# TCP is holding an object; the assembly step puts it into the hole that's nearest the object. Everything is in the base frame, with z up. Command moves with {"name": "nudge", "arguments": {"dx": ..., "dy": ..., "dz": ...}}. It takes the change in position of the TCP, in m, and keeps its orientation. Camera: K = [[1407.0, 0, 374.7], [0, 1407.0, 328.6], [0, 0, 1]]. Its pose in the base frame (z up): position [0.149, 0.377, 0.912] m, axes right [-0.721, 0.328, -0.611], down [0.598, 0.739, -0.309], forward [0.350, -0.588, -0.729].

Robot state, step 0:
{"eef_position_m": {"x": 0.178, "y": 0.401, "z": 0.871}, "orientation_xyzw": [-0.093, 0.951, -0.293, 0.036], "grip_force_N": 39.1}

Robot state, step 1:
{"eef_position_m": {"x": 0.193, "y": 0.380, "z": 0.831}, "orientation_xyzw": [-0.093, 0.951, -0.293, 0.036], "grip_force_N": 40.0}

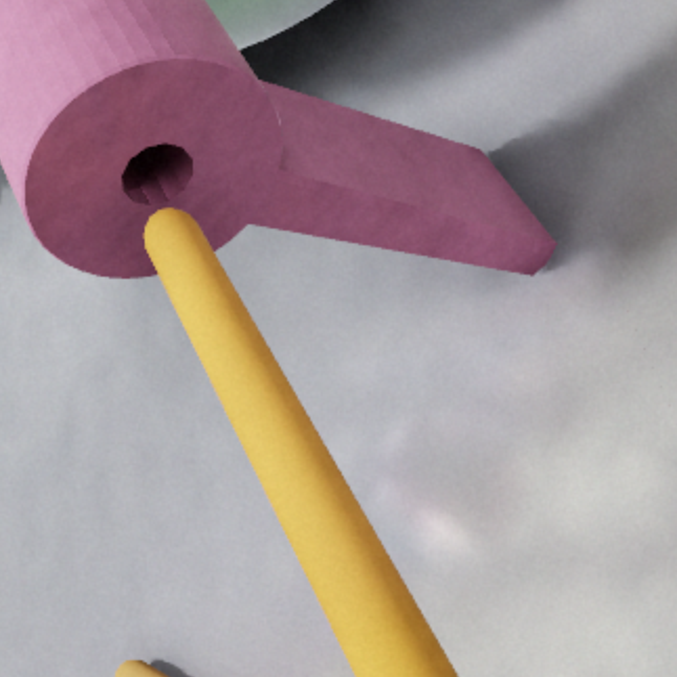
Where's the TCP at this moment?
{"x": 0.193, "y": 0.380, "z": 0.831}
